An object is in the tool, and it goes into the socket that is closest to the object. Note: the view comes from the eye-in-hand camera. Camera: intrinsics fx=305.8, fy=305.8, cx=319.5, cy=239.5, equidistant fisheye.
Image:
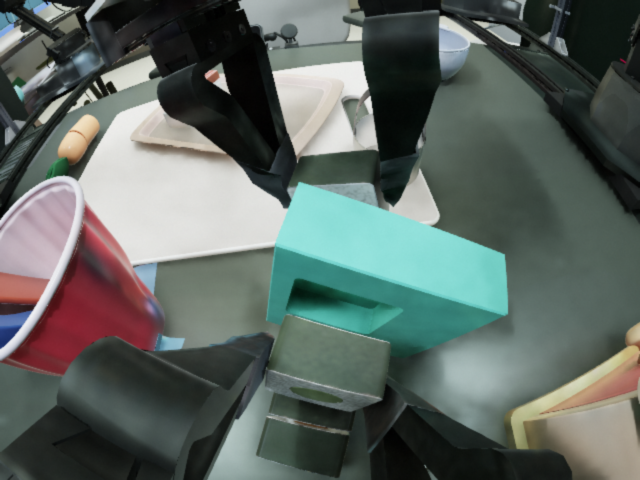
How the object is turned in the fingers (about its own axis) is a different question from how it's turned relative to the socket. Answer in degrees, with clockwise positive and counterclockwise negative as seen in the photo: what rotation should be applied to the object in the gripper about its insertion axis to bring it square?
+5°
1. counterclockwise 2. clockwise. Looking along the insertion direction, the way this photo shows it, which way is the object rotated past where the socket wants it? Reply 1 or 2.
1
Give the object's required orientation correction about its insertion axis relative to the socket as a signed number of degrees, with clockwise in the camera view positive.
2°
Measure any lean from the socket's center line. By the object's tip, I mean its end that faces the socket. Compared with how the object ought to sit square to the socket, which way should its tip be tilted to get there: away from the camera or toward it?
Toward it
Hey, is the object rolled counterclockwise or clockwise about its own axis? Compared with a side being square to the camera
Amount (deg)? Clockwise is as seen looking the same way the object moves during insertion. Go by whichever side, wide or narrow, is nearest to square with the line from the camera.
Clockwise, 7°
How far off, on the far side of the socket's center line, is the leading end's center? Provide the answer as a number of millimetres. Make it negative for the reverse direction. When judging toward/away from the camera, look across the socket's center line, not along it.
0.0
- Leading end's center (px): [329, 342]
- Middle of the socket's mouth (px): [337, 311]
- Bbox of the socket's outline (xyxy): [285, 276, 405, 335]
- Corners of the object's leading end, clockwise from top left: [286, 308], [393, 338], [360, 366], [279, 343]
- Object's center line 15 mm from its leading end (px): [320, 379]
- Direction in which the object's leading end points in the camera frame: [0.23, -0.74, 0.63]
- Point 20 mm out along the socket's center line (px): [325, 359]
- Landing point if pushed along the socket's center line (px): [336, 311]
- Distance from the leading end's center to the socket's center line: 0.4 mm
